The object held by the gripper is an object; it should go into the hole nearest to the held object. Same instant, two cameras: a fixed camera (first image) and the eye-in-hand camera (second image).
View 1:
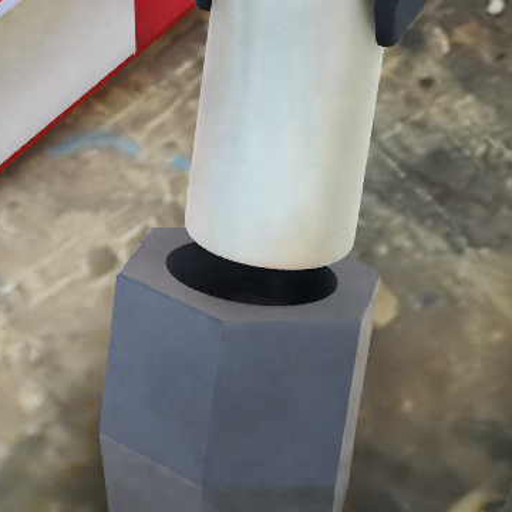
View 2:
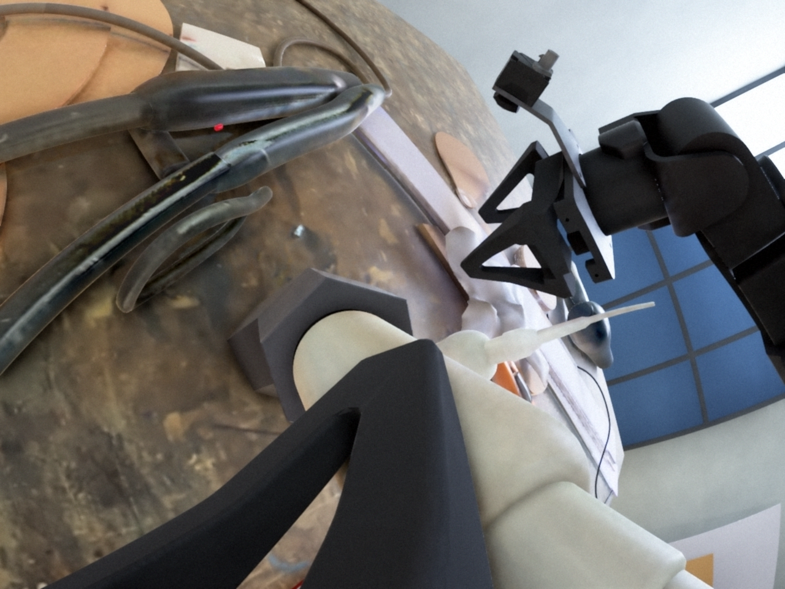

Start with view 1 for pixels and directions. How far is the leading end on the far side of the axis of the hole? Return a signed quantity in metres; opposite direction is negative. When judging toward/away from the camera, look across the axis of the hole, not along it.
-0.0004
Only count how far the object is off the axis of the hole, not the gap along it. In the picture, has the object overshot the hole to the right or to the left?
It has overshot to the right.
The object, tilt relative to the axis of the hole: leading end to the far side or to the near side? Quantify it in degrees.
far side, 1 degree
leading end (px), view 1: x=267, y=239
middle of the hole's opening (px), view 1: x=251, y=271
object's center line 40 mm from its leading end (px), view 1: x=295, y=41
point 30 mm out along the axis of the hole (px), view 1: x=271, y=125
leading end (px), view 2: x=348, y=364
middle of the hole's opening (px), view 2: x=346, y=362
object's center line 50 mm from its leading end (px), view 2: x=427, y=452
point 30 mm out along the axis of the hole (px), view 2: x=379, y=402
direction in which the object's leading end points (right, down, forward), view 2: [-0.38, -0.14, 0.91]
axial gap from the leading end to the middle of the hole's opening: 0.0072 m
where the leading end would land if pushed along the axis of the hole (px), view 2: x=342, y=357
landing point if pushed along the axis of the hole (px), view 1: x=263, y=273
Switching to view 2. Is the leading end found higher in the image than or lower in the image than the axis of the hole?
higher
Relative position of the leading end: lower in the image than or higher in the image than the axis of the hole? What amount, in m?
higher, 0.0018 m
